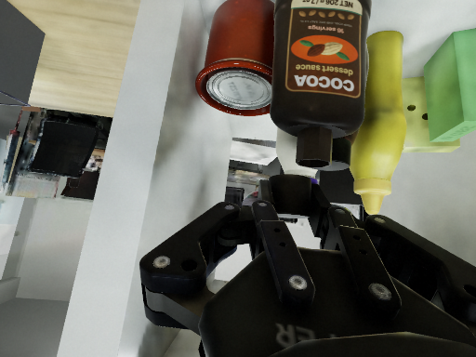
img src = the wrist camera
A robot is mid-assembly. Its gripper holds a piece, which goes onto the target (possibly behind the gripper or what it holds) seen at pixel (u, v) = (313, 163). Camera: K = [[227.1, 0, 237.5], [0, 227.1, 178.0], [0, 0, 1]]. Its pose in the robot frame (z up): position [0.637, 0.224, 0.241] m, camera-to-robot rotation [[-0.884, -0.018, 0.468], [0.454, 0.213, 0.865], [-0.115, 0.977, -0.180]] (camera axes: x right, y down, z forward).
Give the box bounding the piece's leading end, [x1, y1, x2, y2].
[268, 173, 311, 184]

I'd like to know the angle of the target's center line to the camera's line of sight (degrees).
74.5°

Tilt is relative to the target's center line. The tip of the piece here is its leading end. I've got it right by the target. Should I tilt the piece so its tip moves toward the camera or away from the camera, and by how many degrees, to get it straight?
Tip toward the camera, 3.0°

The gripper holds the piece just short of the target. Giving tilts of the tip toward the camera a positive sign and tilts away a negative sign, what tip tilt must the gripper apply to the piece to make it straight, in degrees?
+3.0°

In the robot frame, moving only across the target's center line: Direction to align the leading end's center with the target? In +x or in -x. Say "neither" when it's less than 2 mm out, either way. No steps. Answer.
-x

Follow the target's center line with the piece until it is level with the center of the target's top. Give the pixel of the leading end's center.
x=290, y=162

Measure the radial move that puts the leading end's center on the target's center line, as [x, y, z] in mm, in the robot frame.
[-15.0, 5.4, 0.0]

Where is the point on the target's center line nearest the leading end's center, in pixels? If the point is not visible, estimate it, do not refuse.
x=312, y=181

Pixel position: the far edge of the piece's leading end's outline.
x=290, y=184

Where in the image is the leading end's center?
x=289, y=179

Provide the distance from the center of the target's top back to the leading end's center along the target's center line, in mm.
13 mm

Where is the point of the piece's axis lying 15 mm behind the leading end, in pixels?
x=288, y=199

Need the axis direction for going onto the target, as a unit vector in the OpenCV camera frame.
[0.12, -0.98, 0.18]

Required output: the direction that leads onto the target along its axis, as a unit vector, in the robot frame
[0.00, 0.00, -1.00]

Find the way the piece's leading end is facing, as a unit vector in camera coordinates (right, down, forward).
[0.09, -0.97, 0.24]
